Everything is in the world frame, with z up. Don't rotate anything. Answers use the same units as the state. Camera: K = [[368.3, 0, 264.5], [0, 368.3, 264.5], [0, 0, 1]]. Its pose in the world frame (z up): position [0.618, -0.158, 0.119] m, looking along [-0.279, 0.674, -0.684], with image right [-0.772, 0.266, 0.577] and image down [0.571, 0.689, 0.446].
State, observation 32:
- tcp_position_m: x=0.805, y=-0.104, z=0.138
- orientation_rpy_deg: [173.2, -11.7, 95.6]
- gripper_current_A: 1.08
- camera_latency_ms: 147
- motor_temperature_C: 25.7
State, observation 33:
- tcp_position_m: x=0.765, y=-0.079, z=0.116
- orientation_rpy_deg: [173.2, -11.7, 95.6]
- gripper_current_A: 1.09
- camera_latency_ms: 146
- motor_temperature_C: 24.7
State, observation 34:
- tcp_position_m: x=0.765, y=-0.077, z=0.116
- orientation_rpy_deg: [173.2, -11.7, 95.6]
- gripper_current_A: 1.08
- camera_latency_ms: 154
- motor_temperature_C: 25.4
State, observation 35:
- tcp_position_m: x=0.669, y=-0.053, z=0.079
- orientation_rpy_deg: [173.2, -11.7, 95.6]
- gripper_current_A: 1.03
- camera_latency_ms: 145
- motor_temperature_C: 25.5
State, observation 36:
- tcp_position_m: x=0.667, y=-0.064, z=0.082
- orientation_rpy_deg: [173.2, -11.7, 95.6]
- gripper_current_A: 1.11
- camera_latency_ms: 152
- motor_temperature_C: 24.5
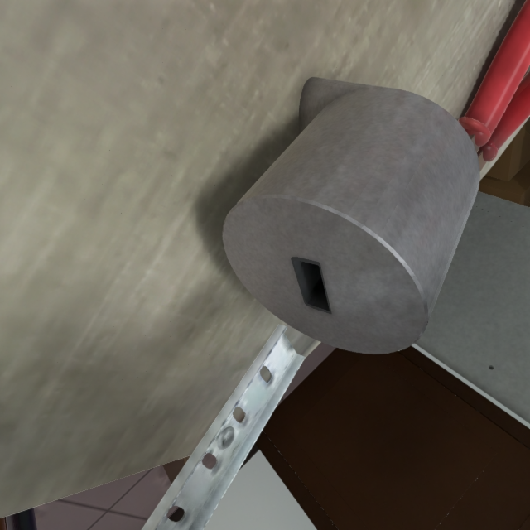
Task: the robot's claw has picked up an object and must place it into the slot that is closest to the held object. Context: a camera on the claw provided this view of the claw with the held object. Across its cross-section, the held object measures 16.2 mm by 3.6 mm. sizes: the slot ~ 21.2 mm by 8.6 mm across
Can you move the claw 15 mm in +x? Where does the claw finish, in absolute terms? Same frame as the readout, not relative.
x=0.682, y=-0.064, z=0.082

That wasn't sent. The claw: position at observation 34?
x=0.765, y=-0.077, z=0.116

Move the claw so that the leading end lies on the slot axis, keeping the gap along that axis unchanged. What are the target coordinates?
x=0.667, y=-0.071, z=0.082
